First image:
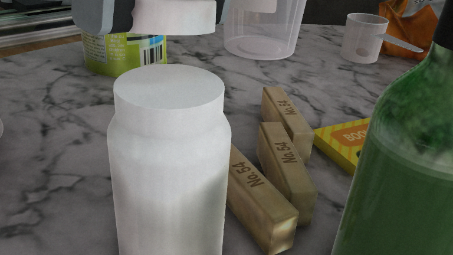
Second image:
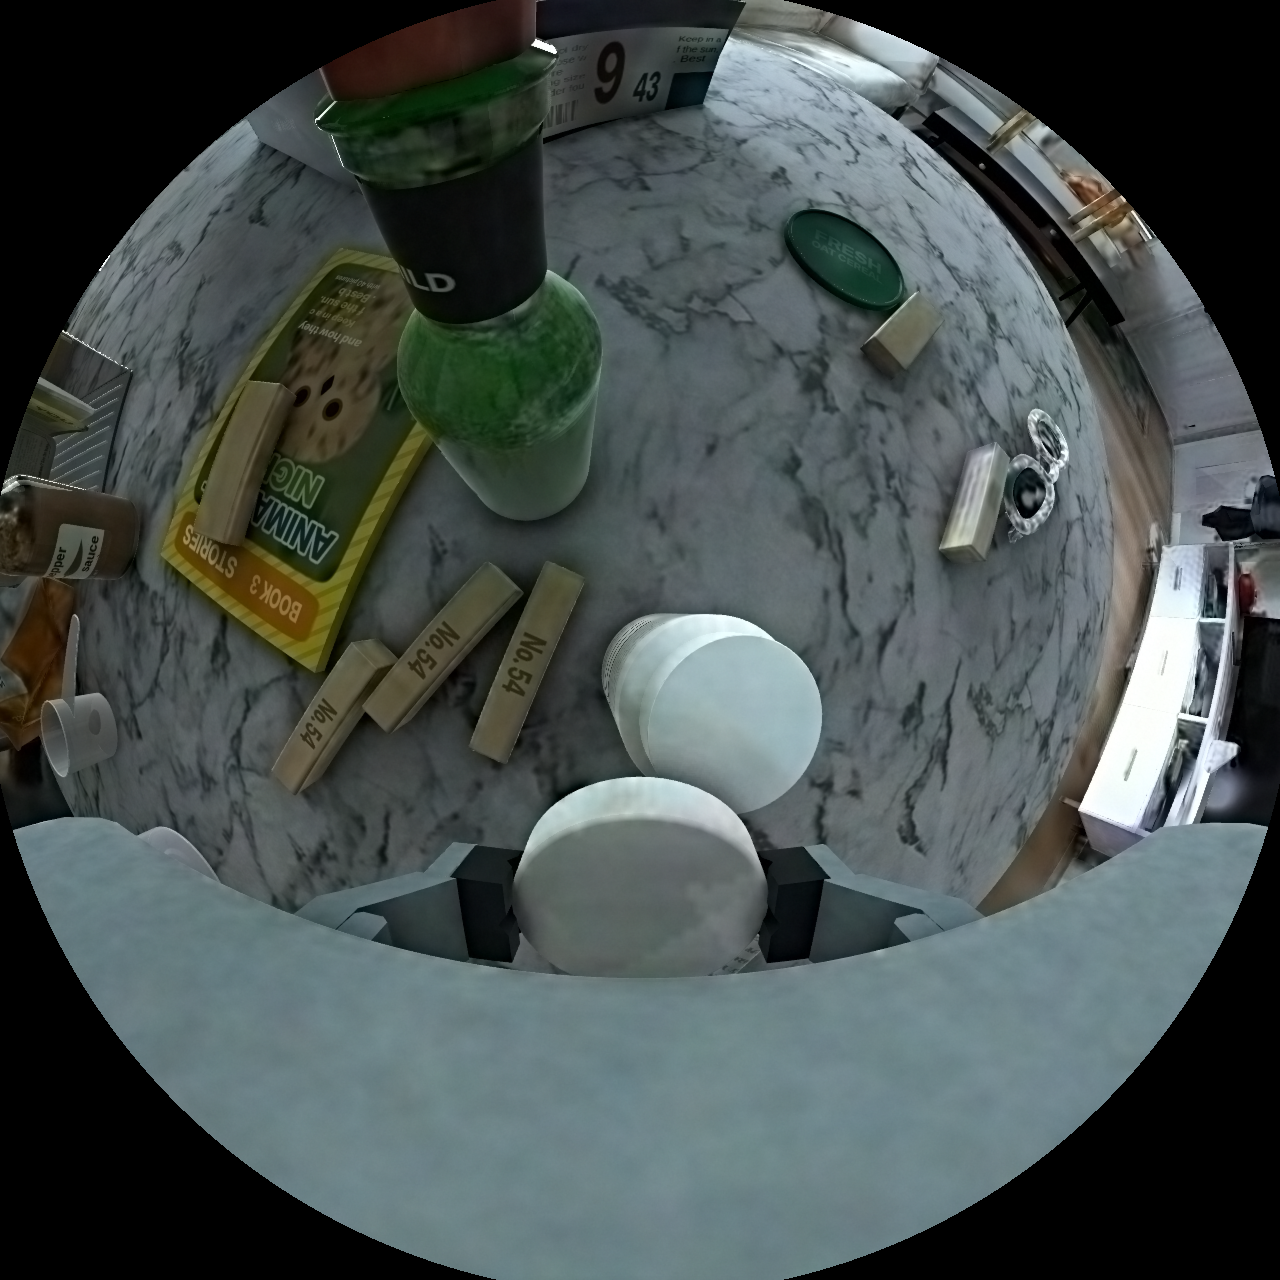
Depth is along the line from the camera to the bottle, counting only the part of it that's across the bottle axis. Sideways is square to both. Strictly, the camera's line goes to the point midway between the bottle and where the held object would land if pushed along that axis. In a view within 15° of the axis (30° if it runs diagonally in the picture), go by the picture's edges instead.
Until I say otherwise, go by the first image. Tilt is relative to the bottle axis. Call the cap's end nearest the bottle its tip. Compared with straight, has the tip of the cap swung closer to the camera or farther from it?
closer
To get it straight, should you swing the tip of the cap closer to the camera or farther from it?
farther
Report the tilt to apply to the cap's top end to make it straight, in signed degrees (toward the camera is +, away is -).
+10°
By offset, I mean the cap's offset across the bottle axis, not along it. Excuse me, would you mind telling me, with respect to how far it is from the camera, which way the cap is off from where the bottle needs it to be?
Too far from the camera
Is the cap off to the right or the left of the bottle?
It's off to the left.
